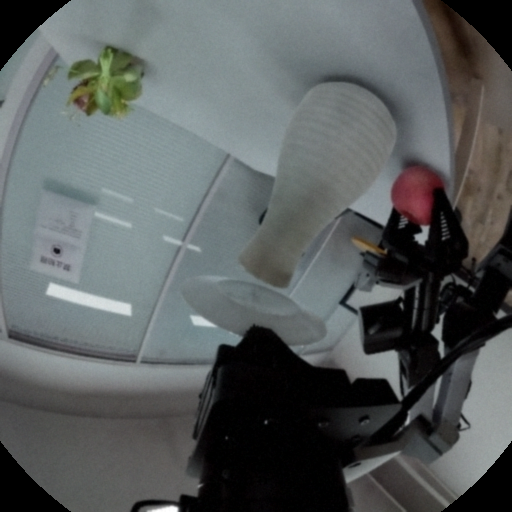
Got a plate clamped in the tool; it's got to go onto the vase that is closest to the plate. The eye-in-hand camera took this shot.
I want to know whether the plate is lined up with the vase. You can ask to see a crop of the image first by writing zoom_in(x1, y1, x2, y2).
zoom_in(160, 240, 300, 380)
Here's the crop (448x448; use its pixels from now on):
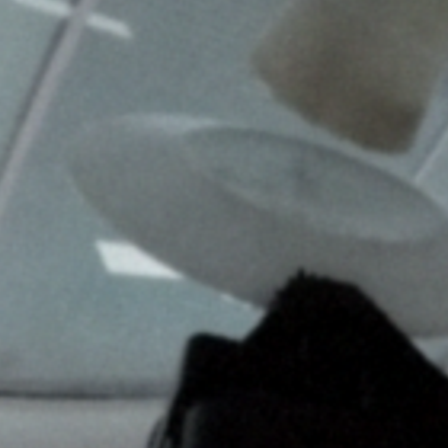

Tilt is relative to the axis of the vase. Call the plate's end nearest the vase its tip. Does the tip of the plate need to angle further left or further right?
Further right

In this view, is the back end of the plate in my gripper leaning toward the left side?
No

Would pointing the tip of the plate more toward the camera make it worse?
No

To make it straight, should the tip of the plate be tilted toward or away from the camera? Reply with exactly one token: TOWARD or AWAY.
TOWARD

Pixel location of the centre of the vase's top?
(329, 100)

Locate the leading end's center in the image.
(315, 177)

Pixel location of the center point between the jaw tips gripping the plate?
(324, 291)

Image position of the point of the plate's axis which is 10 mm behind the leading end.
(306, 205)

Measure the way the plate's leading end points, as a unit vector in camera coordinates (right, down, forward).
[0.30, -0.95, -0.11]

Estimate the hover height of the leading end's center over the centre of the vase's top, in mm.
25

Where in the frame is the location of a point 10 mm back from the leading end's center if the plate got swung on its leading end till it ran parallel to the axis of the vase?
(300, 201)

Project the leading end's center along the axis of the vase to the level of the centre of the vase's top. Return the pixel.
(354, 114)
